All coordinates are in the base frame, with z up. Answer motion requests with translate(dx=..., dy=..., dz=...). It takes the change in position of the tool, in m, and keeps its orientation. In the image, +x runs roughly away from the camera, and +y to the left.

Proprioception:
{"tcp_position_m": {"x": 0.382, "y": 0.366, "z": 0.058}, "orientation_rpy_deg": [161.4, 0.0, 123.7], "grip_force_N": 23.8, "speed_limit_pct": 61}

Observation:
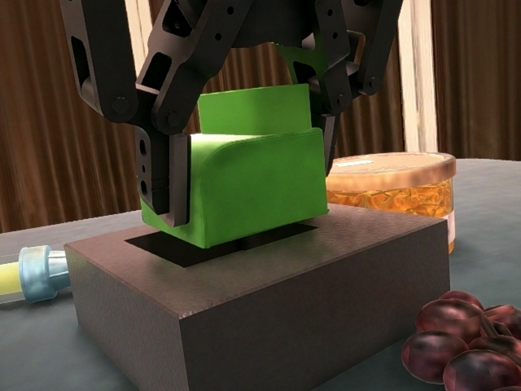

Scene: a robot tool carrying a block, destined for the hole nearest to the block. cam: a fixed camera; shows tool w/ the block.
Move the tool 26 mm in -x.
translate(dx=-0.026, dy=0.000, dz=0.000)
